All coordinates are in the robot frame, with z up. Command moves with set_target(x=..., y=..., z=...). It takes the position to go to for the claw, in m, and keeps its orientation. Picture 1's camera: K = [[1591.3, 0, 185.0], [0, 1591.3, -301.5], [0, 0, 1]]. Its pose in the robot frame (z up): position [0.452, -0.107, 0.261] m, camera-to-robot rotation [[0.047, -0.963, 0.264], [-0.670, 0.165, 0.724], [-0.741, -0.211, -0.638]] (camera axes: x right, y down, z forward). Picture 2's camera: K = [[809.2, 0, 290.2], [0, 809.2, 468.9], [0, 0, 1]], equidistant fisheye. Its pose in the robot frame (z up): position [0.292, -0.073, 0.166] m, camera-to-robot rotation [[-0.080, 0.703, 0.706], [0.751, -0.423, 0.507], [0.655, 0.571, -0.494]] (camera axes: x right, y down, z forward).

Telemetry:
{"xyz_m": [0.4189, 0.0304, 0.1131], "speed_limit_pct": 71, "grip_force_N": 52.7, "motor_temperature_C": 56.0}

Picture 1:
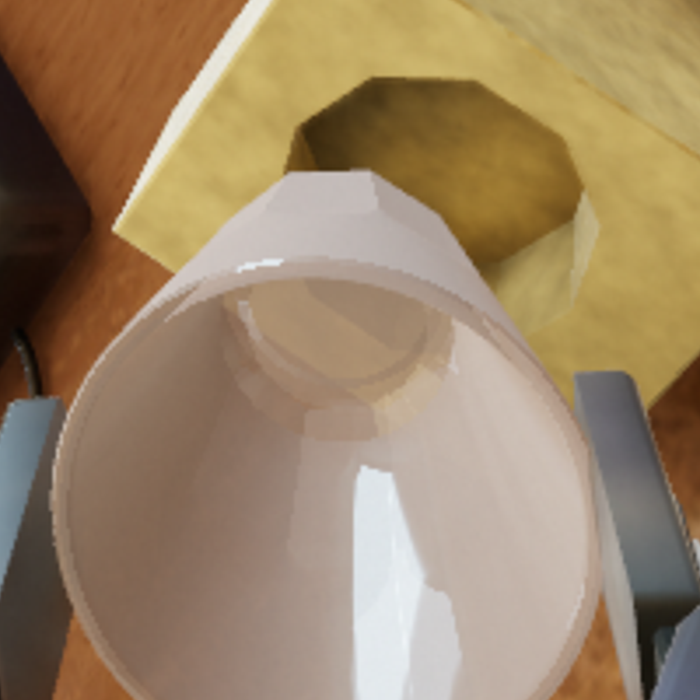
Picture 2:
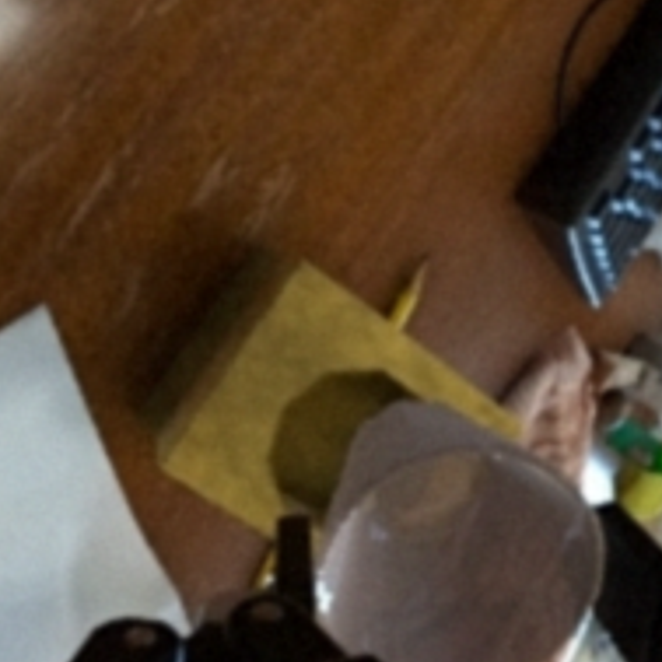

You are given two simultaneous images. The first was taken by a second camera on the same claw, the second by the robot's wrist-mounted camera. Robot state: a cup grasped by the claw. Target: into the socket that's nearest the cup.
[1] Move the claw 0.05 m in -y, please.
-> set_target(x=0.4189, y=-0.0196, z=0.1131)
